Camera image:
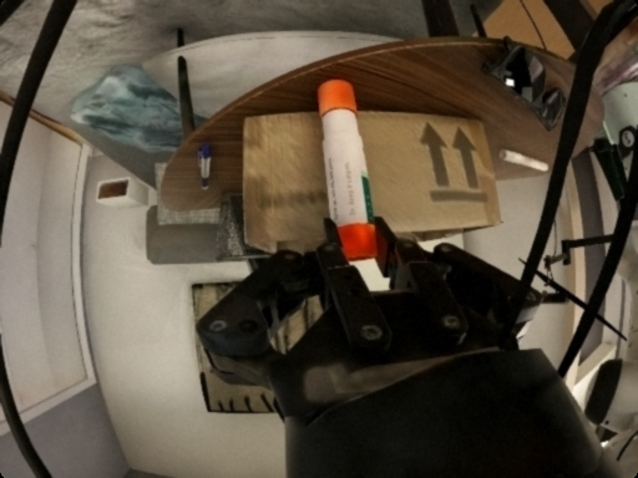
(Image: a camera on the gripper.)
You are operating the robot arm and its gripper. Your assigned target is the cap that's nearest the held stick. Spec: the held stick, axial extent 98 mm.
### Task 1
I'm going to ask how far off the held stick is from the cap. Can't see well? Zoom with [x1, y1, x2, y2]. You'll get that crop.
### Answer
[250, 70, 440, 260]
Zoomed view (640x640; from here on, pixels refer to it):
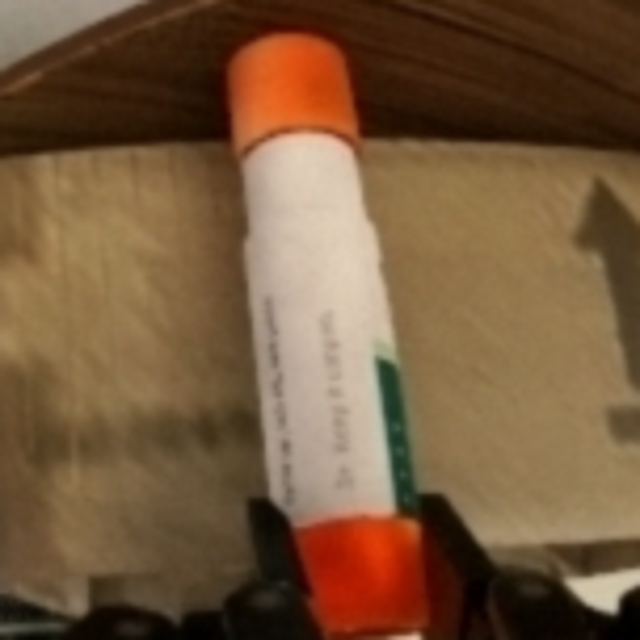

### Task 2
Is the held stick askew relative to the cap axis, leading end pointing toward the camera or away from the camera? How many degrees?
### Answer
6° away

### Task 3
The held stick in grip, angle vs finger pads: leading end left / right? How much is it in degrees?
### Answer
2° left

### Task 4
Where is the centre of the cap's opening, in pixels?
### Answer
[299, 158]

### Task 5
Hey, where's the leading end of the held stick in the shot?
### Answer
[299, 165]

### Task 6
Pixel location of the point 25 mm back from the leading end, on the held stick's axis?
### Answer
[313, 266]

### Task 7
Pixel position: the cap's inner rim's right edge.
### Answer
[356, 152]

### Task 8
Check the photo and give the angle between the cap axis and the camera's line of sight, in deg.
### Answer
60

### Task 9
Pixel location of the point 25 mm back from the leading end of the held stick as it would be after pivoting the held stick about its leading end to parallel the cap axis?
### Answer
[313, 271]

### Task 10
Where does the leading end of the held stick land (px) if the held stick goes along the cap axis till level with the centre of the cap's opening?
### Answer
[298, 158]
